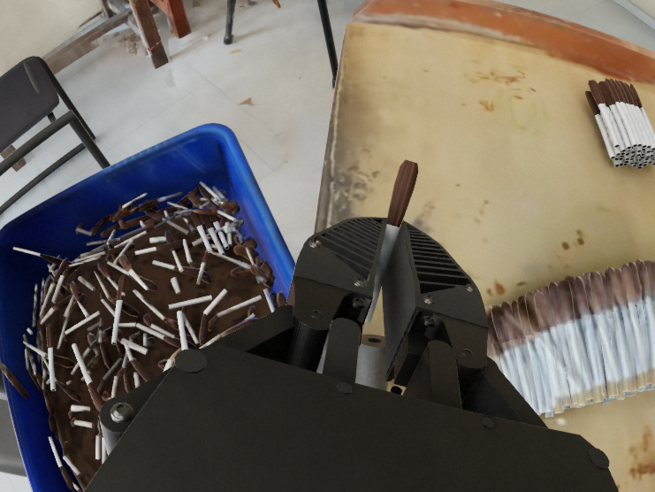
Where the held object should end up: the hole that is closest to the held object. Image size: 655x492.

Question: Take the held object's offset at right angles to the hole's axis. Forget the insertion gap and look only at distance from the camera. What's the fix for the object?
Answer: Move it away from the camera.
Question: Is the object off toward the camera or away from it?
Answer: toward
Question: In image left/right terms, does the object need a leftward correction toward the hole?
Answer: No
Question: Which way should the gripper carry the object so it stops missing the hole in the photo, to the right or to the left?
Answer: It should carry it to the right.
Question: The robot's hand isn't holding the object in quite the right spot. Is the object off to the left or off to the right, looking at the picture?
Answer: It's off to the left.
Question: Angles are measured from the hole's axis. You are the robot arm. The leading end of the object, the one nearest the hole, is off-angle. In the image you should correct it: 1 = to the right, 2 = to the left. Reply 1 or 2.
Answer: 1
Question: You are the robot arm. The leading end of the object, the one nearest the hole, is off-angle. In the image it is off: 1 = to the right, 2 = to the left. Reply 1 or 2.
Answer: 2
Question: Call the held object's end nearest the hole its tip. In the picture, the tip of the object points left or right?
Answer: left
